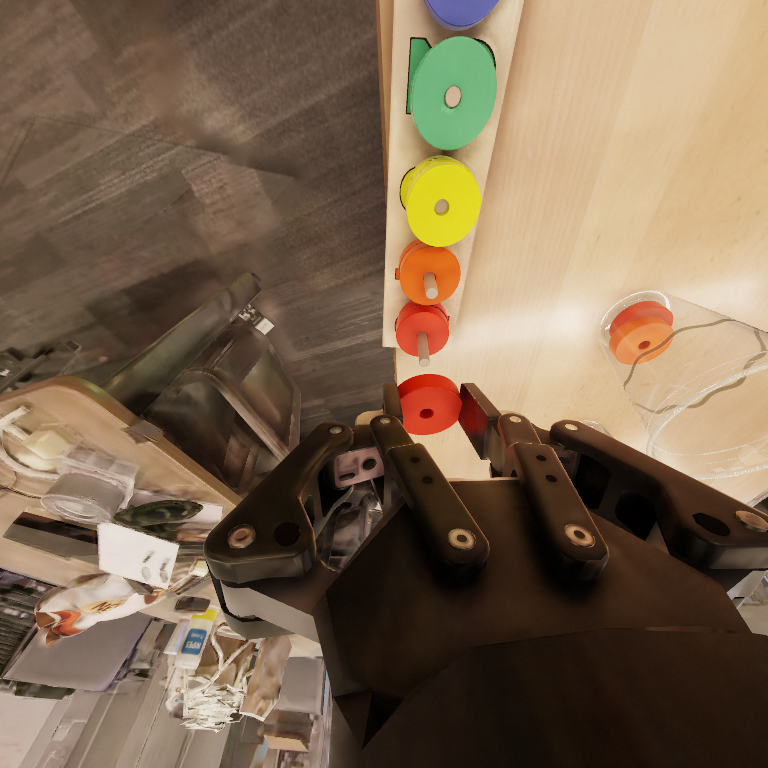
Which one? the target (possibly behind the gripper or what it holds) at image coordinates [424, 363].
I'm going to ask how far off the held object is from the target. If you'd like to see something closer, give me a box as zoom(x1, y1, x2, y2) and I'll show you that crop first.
zoom(370, 340, 490, 460)
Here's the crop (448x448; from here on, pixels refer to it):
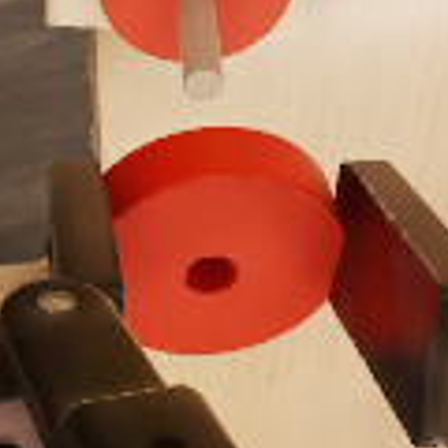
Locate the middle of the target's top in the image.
[203, 87]
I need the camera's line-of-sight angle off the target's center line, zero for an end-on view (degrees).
38
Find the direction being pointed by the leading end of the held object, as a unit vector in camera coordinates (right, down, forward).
[-0.06, -0.67, 0.74]
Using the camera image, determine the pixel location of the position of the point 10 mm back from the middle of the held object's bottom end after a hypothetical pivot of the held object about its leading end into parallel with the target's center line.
[209, 271]
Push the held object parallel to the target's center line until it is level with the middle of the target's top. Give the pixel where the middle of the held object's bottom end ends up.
[190, 84]
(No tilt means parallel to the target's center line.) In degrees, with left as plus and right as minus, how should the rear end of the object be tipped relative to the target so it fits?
+5°
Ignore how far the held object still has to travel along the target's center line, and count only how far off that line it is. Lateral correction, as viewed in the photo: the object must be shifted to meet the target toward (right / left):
Right
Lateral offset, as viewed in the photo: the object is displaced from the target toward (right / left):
Left
